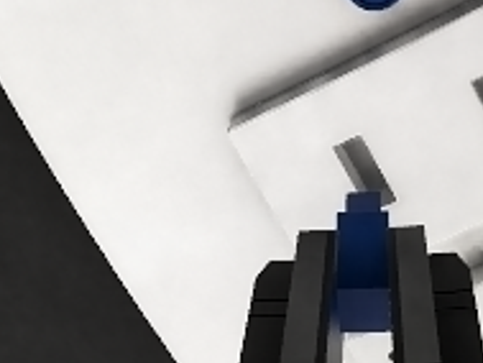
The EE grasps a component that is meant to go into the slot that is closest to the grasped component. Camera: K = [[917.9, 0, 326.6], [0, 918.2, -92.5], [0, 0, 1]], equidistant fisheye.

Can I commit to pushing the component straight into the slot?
Not yet. Swing the component's tail end 5 deg nearer to the camera, pivoting on its leading end. Roll it 25 deg anticlockwise, as seen from its tail end. Shift the component 0.6 mm to the left and 6.0 mm further from the camera. Then slide it straight in.

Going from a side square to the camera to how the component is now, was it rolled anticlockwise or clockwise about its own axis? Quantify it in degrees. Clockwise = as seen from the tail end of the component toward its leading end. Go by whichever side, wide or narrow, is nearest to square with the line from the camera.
3 deg anticlockwise

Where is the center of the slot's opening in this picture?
[365, 174]

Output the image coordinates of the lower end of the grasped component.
[365, 232]

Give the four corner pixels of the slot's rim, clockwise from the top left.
[331, 147], [360, 133], [397, 200], [369, 213]

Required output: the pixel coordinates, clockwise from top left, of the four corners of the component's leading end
[346, 192], [380, 191], [383, 269], [350, 270]

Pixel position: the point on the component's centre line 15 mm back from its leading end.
[364, 275]

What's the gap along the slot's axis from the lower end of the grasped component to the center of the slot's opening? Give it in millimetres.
42.2 mm

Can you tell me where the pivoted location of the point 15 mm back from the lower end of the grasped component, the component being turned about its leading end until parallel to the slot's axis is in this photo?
[363, 269]

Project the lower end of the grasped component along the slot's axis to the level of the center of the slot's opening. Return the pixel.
[368, 151]
